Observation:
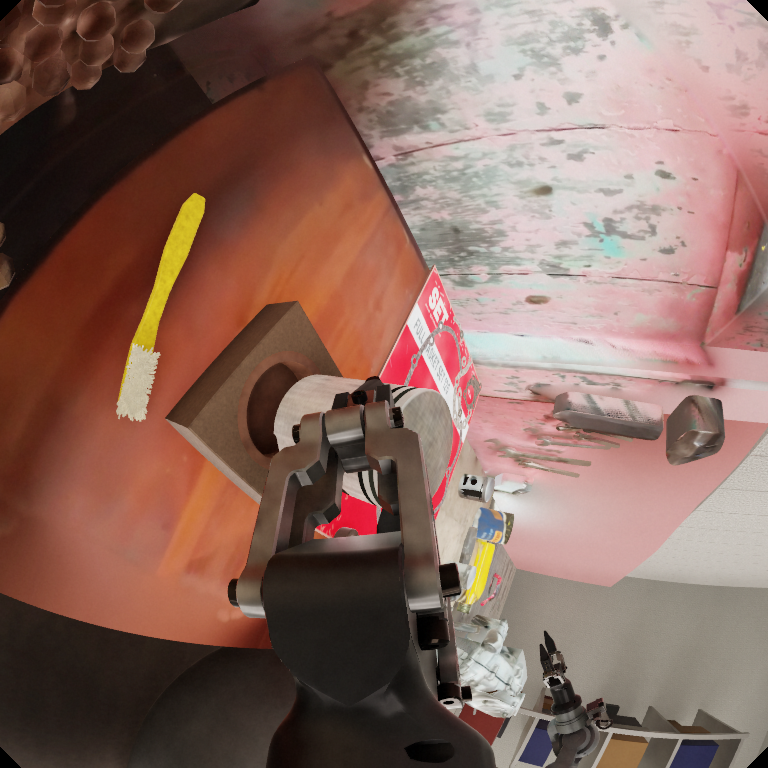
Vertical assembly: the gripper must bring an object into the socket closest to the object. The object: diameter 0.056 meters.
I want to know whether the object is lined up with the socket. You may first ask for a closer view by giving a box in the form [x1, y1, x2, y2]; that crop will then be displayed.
[90, 240, 430, 580]
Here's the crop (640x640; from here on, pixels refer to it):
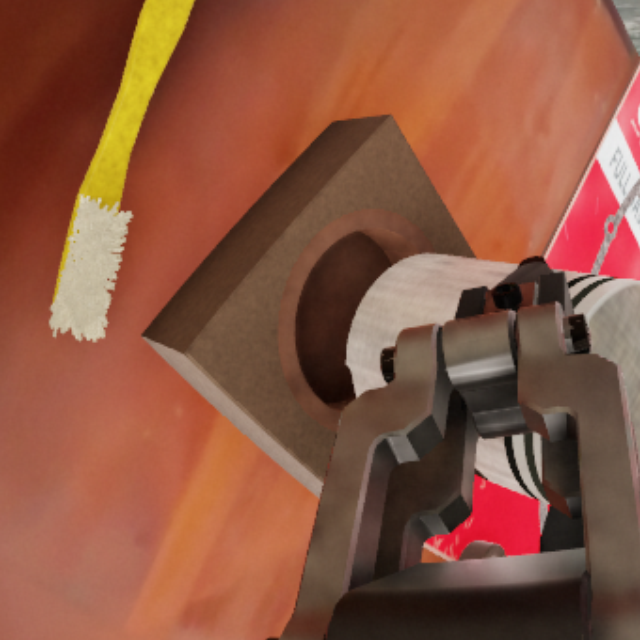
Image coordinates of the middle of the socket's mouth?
[372, 323]
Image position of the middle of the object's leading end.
[424, 349]
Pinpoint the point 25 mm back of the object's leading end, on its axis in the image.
[486, 366]
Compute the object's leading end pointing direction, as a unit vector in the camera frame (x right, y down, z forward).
[-0.78, -0.10, 0.61]
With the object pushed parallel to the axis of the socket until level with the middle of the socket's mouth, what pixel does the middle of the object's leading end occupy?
[389, 341]
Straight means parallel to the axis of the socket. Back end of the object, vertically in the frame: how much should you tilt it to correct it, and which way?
2°, up
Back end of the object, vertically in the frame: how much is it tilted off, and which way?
2°, down
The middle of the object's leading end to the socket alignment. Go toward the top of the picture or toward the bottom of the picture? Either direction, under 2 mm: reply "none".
up
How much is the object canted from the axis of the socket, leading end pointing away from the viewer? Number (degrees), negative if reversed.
4
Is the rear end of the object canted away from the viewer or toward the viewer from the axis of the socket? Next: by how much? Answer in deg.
toward, 4 degrees
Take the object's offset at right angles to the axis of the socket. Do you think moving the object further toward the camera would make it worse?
No
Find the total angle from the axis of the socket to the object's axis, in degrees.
4 degrees
